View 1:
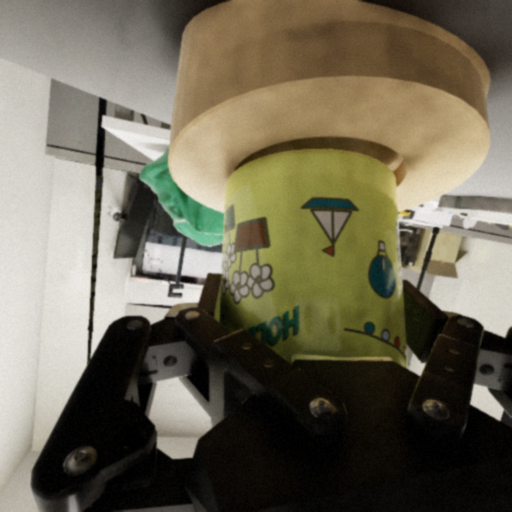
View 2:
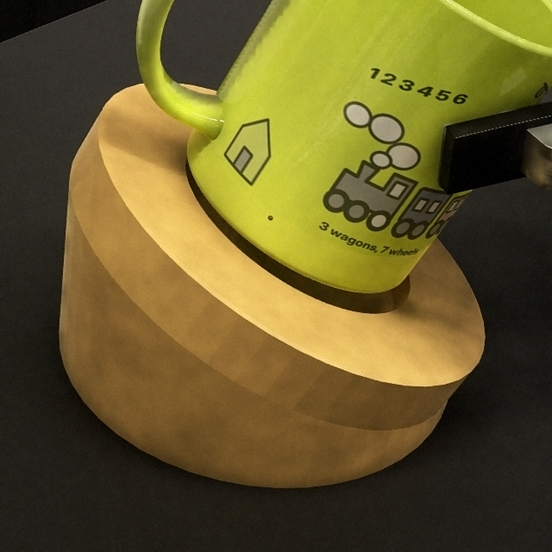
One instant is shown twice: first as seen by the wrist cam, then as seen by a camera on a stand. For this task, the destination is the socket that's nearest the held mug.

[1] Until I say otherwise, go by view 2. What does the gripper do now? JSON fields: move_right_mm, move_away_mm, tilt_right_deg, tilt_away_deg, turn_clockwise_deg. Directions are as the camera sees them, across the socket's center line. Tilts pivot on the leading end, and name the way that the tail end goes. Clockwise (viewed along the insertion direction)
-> {"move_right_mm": 3.5, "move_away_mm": -2.1, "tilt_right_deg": 1, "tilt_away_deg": 1, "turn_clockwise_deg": 0}
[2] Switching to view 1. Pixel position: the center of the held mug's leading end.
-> (307, 188)
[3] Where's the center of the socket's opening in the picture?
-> (315, 183)
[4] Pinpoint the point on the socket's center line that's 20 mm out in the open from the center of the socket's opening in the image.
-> (315, 220)
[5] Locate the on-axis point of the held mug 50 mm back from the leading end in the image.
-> (307, 285)
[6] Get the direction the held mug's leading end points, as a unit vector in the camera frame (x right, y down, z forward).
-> [0.02, -0.98, 0.19]
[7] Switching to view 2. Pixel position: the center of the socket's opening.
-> (300, 221)
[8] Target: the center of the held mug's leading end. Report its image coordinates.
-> (297, 207)
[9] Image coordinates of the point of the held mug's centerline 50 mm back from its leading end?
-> (379, 87)
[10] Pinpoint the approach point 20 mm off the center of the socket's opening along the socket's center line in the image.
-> (333, 175)
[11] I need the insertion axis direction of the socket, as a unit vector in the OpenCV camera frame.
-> [-0.52, 0.73, 0.45]
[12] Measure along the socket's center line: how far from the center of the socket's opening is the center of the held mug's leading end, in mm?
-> 2.4 mm
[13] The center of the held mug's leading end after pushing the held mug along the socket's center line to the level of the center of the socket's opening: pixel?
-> (293, 213)
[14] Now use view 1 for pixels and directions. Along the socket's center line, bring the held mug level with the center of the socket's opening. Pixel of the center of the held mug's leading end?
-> (307, 184)
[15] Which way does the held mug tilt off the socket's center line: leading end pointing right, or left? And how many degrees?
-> 0 deg
